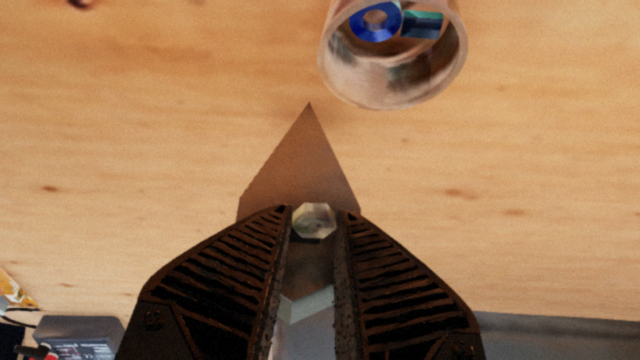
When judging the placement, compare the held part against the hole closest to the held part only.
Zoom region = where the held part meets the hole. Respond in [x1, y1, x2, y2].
[240, 150, 380, 290]
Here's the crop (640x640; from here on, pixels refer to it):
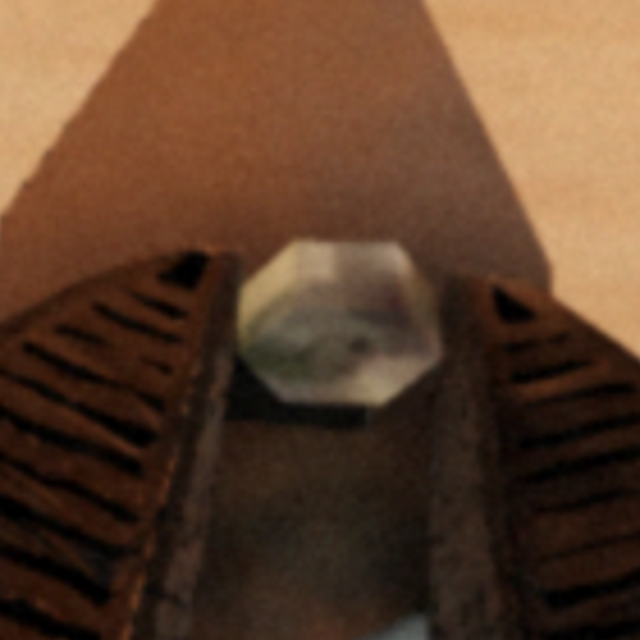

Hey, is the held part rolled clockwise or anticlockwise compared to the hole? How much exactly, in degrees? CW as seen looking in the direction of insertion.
5° anticlockwise

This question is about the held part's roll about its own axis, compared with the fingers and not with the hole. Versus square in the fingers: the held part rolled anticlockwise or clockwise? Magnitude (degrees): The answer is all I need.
6° anticlockwise

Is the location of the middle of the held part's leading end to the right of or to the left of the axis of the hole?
Right

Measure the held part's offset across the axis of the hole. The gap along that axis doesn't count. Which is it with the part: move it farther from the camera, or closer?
Move it farther from the camera, 2.0 mm.

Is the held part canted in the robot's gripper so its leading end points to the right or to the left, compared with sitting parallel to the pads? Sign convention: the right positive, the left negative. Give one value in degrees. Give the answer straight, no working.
0
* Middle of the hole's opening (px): (265, 378)
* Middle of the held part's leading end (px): (332, 371)
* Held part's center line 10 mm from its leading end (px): (345, 286)
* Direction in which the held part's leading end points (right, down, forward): [-0.10, 0.61, 0.78]
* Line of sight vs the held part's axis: 32°
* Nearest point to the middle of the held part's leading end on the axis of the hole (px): (269, 337)
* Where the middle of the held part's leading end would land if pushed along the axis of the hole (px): (326, 411)
